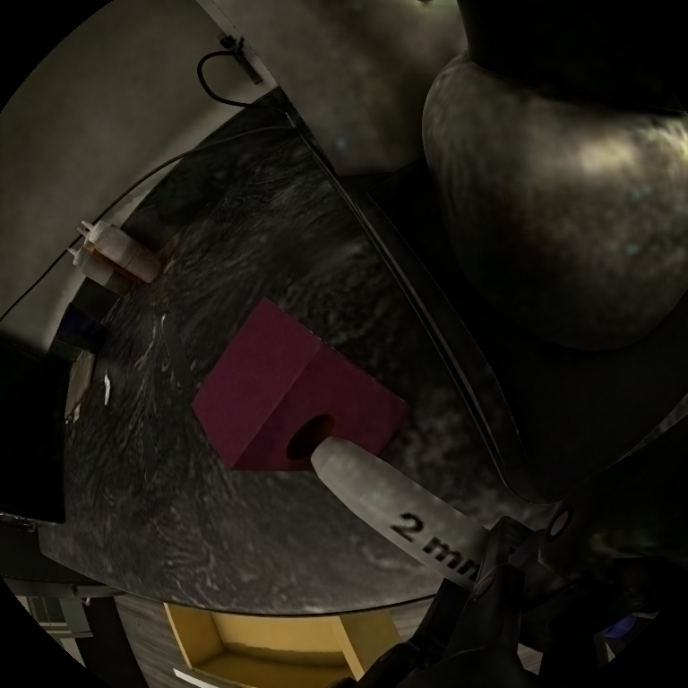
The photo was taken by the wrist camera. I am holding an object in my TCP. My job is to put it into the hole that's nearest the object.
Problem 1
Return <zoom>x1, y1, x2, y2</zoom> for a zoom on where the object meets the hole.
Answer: <zoom>210, 310, 510, 610</zoom>
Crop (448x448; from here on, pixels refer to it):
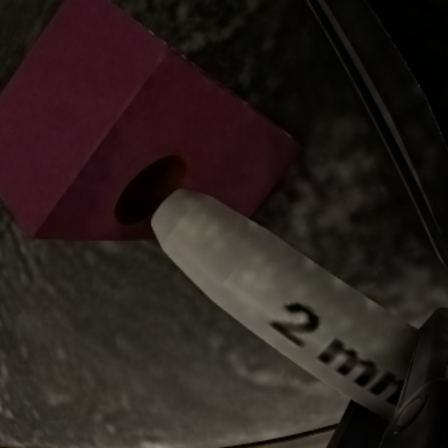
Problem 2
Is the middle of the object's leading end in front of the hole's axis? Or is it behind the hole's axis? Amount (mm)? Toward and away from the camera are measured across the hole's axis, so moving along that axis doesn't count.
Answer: 3 mm in front
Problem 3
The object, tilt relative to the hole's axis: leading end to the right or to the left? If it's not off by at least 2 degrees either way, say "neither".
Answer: Left
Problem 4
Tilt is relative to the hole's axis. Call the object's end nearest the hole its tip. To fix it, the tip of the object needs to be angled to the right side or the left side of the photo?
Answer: It needs to be angled to the right side.
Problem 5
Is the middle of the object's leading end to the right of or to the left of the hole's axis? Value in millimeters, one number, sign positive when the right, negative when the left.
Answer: 0
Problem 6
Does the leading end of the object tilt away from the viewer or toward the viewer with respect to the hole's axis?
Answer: Toward
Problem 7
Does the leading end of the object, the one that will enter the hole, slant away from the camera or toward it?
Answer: toward
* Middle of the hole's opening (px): [152, 191]
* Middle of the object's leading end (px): [166, 206]
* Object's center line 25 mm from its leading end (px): [258, 277]
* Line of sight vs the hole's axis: 64 degrees
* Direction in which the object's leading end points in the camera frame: [-0.77, -0.48, 0.42]
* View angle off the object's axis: 74 degrees
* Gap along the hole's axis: 7 mm
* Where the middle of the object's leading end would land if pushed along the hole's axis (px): [146, 186]
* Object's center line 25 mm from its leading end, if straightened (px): [248, 286]
